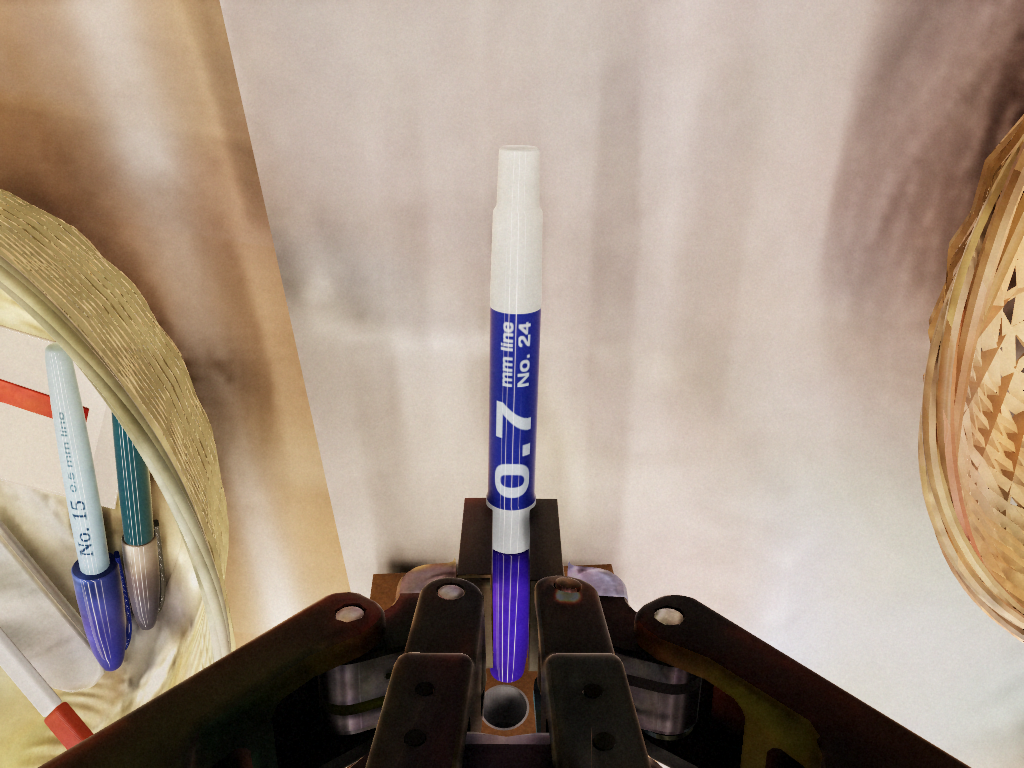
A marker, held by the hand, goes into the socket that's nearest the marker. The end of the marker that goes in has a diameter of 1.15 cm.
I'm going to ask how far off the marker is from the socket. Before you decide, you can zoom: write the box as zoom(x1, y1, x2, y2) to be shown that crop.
zoom(380, 498, 650, 768)
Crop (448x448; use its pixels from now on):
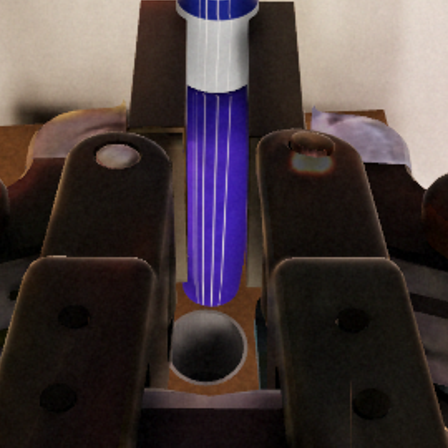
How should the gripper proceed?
Tilt the marker's rear end 6° to the near side, pivoting on its leading end. Shift the marker 0.8 mm left and 0.8 mm to the near side. Then guide it straight in.
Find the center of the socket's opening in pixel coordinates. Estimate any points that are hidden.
(205, 346)
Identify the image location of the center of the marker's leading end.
(210, 283)
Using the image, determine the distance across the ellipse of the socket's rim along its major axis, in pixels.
76
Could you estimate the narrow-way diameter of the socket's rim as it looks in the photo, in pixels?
69
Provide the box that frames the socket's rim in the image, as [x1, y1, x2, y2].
[167, 313, 243, 381]
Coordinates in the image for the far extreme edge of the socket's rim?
(206, 312)
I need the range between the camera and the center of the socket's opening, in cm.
21.9 cm
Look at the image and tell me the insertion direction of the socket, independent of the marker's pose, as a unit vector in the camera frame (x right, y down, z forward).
[-0.01, 0.86, 0.51]
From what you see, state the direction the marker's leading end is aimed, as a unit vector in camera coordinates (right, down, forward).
[-0.02, 0.91, 0.42]
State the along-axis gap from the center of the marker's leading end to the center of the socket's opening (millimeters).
15.5
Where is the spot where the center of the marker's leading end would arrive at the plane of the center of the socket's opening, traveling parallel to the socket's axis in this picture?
(210, 342)
